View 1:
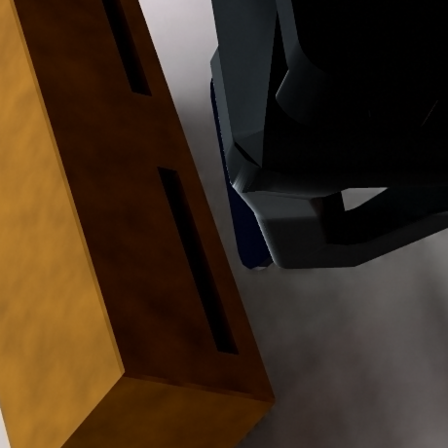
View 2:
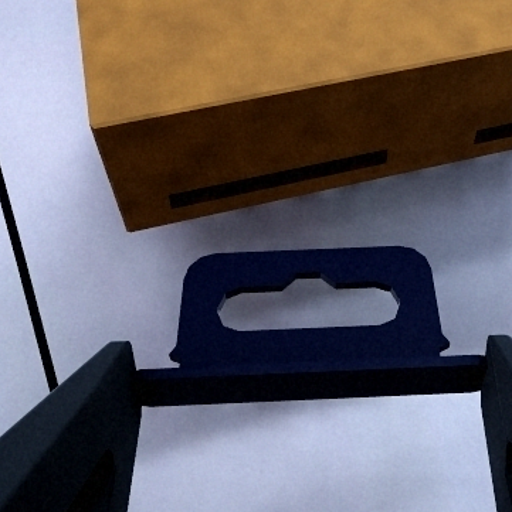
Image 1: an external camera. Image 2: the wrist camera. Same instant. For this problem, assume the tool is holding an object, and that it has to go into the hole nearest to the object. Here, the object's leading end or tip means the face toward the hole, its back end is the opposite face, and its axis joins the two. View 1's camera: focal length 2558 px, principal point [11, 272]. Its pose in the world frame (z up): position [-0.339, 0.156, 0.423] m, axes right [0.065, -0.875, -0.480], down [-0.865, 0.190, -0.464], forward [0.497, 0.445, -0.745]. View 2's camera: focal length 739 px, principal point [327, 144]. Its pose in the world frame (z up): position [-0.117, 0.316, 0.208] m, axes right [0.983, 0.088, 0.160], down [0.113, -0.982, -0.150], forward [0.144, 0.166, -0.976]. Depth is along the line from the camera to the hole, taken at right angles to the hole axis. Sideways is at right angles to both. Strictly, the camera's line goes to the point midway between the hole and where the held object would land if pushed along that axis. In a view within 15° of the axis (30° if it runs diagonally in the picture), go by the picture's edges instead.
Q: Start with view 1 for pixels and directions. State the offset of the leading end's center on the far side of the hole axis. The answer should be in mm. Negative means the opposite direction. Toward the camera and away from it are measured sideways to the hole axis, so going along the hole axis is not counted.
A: -6

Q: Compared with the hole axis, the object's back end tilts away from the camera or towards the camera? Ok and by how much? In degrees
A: towards, 13.5 deg

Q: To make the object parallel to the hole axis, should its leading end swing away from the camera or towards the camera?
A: towards
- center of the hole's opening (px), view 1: [197, 258]
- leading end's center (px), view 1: [228, 174]
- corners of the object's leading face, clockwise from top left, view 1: [207, 81], [216, 82], [250, 271], [241, 270]
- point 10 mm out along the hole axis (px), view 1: [226, 223]
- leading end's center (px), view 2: [307, 252]
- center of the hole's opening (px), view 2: [281, 178]
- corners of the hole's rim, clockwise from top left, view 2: [167, 195], [388, 149], [386, 163], [171, 209]
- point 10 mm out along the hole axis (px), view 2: [293, 220]
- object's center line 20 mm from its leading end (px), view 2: [310, 360]
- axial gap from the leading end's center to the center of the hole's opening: 22 mm
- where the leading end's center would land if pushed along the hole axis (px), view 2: [277, 155]
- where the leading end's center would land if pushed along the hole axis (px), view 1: [163, 253]

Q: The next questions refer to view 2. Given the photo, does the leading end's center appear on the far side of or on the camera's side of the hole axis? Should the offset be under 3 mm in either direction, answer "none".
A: camera's side

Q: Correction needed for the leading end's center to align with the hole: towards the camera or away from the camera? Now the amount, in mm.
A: away, 8 mm
